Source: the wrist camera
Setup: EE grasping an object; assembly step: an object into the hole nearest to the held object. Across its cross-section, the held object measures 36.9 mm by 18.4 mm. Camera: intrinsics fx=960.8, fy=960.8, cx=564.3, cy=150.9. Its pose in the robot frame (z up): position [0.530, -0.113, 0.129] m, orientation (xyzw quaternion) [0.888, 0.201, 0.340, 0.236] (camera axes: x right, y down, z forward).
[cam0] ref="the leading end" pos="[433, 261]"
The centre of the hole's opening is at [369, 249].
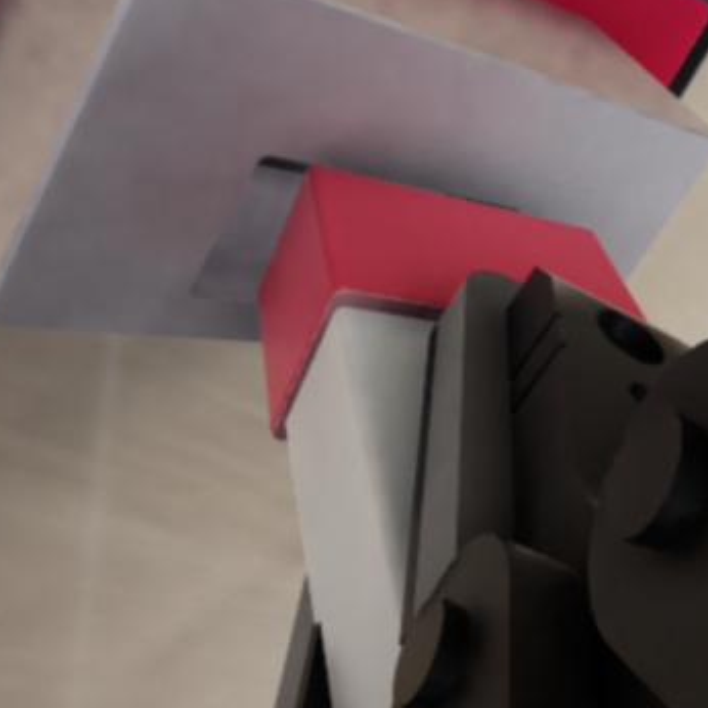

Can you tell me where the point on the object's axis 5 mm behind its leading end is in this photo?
[442, 287]
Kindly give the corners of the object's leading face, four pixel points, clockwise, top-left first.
[309, 161], [595, 229], [534, 342], [254, 296]
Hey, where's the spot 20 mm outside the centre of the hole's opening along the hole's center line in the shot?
[440, 365]
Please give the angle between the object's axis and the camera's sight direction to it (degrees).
39
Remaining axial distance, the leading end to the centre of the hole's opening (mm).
5.9 mm
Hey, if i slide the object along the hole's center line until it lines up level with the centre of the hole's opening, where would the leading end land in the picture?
[413, 231]
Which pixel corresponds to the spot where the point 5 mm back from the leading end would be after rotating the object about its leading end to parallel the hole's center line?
[451, 288]
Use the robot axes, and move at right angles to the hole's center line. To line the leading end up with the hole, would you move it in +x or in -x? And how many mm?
4.5 mm -x
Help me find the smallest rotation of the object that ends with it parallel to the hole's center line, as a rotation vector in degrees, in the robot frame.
[-1, 14, 0]
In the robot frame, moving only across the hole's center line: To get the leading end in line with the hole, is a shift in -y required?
Yes
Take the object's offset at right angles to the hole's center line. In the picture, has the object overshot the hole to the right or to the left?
It has overshot to the right.
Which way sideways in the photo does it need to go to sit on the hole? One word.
left
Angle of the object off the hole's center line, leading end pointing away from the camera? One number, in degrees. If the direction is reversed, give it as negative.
+11
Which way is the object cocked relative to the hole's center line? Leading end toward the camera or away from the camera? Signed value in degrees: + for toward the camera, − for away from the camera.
-11
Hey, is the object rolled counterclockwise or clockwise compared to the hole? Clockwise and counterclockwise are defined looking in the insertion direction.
Counterclockwise
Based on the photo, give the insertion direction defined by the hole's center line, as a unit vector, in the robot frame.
[0.00, 0.00, -1.00]
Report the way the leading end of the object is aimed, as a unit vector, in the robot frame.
[0.25, 0.01, -0.97]
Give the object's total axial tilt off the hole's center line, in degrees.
14
